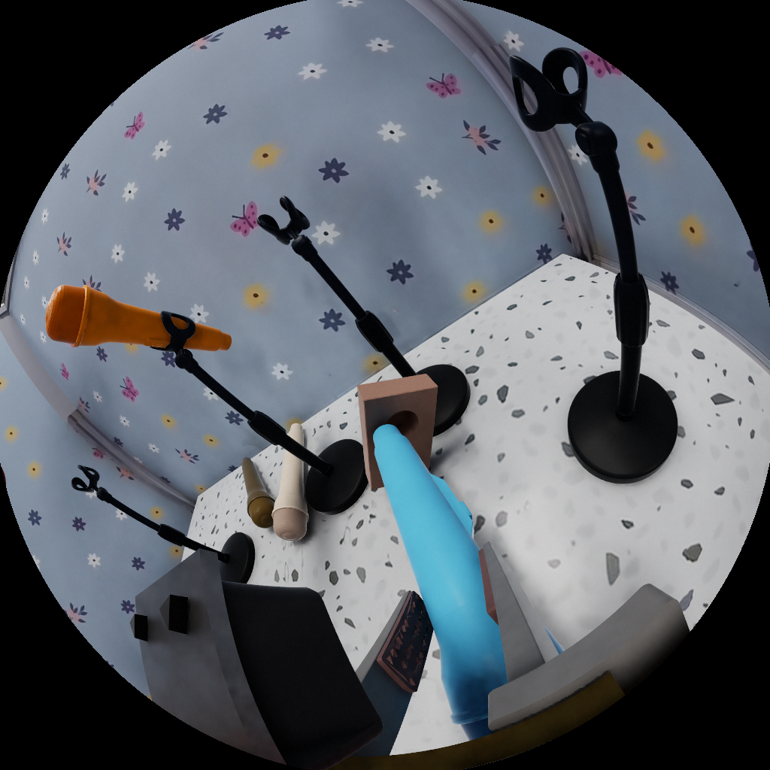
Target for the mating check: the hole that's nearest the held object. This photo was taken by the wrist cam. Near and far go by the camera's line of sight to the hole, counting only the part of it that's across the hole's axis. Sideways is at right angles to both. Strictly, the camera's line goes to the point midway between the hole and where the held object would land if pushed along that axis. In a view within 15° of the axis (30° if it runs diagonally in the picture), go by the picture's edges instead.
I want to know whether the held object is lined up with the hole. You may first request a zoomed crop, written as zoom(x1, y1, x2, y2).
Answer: zoom(290, 380, 470, 560)
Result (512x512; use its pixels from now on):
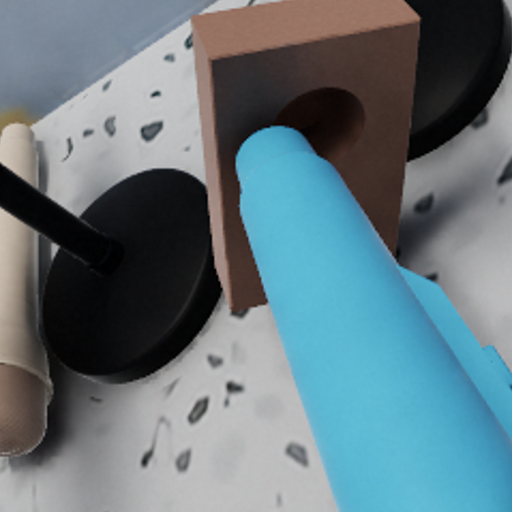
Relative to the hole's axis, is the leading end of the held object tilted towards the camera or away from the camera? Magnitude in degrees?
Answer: 9° away
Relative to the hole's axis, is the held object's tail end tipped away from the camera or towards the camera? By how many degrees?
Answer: 9° towards
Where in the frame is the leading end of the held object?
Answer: (272, 157)
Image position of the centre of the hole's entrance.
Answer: (318, 130)
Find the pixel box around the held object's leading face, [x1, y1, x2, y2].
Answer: [234, 124, 309, 189]
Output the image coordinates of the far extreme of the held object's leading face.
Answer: (287, 184)
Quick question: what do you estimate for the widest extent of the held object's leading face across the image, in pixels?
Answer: 77
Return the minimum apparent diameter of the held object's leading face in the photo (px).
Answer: 62
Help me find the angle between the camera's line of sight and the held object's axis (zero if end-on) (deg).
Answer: 35
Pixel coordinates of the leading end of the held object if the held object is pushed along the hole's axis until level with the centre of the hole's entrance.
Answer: (266, 145)
